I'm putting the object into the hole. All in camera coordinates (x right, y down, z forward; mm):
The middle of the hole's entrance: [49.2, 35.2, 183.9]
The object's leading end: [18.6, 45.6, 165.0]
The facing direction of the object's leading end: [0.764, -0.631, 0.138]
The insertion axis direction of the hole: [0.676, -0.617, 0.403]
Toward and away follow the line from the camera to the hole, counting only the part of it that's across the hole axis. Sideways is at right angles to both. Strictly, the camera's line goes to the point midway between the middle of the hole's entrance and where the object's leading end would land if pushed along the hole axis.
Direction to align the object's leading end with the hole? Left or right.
right
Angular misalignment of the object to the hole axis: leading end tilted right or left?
right
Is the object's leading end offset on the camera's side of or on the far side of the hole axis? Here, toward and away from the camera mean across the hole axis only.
camera's side
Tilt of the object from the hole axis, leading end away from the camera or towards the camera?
towards
